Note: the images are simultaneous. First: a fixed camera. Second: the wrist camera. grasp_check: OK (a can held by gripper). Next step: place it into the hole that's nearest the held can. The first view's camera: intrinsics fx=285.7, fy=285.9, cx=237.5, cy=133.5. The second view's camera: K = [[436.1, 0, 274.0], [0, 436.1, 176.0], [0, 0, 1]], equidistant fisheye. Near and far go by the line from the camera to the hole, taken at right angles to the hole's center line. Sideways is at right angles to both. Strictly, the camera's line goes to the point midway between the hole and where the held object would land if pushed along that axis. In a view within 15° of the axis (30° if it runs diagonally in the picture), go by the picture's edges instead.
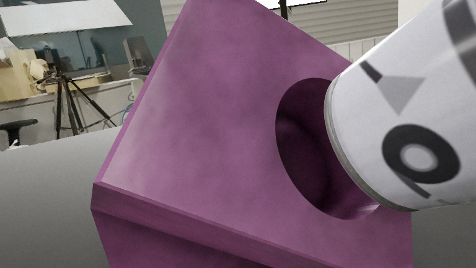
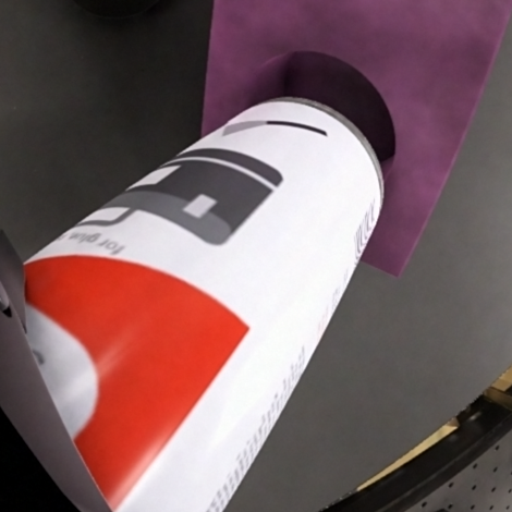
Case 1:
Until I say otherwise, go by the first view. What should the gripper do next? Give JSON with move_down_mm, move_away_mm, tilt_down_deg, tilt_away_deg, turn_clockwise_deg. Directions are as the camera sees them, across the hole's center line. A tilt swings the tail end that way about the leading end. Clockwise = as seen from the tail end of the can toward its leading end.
{"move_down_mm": -3.3, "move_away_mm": -9.2, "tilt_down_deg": 4, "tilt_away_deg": 1, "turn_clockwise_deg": 0}
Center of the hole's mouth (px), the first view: (337, 143)
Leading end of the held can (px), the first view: (383, 135)
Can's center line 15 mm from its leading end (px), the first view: (424, 116)
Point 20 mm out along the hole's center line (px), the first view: (384, 124)
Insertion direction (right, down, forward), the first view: [-0.44, 0.33, 0.83]
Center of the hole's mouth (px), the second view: (311, 135)
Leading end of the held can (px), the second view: (298, 180)
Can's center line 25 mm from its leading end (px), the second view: (262, 222)
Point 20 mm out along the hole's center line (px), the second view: (282, 162)
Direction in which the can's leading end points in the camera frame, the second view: [0.42, -0.43, 0.80]
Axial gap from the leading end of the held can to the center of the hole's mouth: 12.0 mm
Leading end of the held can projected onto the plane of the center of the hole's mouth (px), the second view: (314, 163)
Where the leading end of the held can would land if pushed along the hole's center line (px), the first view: (356, 145)
